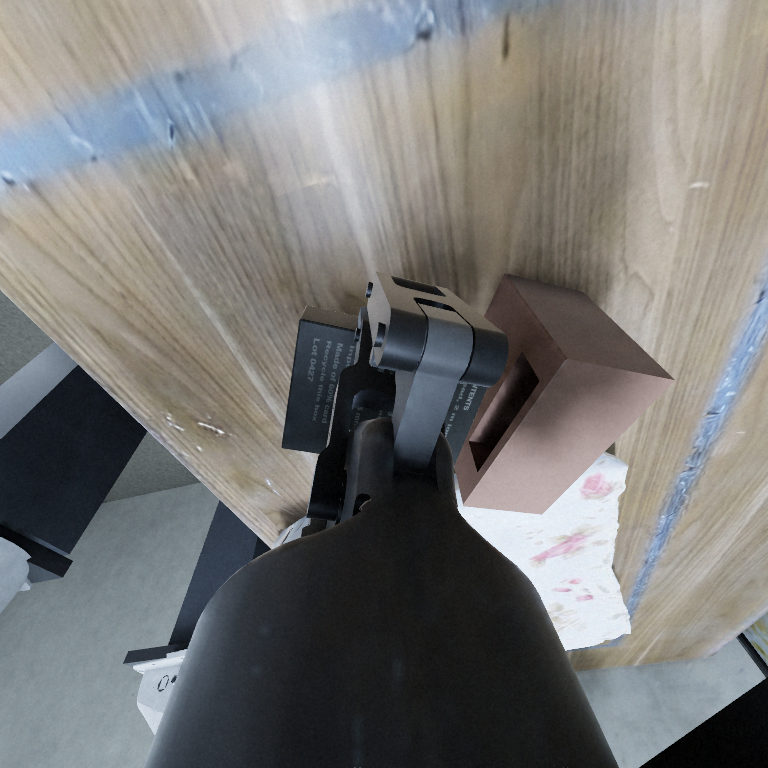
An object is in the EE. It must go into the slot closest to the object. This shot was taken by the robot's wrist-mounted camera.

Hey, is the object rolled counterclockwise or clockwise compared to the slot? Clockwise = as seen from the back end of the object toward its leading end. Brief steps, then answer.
Across its leading end, its midline runs from [446, 461] to [491, 351]
Matched to the slot, that would run from [444, 451] to [495, 359]
So it's rolled about 12° counterclockwise
=> counterclockwise

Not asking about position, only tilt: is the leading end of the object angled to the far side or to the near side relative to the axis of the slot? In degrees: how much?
near side, 1°

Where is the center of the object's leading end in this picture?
[467, 410]

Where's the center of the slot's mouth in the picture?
[498, 415]

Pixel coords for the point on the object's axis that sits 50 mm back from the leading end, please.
[376, 394]

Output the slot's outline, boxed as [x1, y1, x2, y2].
[468, 351, 539, 472]

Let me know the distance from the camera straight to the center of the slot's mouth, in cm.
20.6 cm

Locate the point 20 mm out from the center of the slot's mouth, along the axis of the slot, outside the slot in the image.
[464, 410]

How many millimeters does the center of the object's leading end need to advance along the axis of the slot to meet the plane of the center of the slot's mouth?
19.4 mm

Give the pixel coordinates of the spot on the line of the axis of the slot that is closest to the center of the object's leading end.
[465, 410]

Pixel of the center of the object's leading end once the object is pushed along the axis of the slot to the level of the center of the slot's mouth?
[500, 416]

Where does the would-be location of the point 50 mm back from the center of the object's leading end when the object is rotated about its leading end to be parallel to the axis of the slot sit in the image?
[376, 396]
